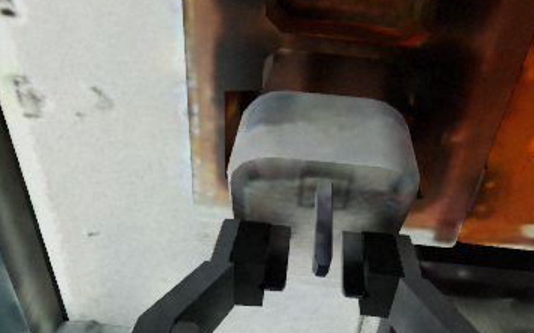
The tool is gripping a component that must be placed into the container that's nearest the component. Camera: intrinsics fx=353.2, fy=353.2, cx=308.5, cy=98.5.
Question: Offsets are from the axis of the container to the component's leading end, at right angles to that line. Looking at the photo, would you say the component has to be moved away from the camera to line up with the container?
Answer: Yes
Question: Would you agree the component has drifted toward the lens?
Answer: Yes
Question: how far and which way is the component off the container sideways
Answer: 4.6 mm left
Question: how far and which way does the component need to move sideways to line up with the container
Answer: 4.6 mm right
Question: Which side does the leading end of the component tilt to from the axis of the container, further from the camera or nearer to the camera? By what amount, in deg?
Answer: nearer, 15.2 deg
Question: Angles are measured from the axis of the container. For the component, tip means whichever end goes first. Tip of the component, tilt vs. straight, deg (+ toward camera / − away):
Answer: 15.2°
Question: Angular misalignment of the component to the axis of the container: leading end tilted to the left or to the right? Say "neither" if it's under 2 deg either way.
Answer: neither
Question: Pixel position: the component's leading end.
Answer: (317, 166)
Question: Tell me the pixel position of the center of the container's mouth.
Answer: (329, 148)
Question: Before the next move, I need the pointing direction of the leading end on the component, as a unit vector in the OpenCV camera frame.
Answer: [0.05, -0.64, 0.76]
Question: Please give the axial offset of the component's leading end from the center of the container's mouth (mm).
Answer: 15.4 mm
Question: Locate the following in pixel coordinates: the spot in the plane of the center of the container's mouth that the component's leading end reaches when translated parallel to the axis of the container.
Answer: (318, 145)
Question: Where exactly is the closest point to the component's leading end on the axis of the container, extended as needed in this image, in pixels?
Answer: (329, 169)
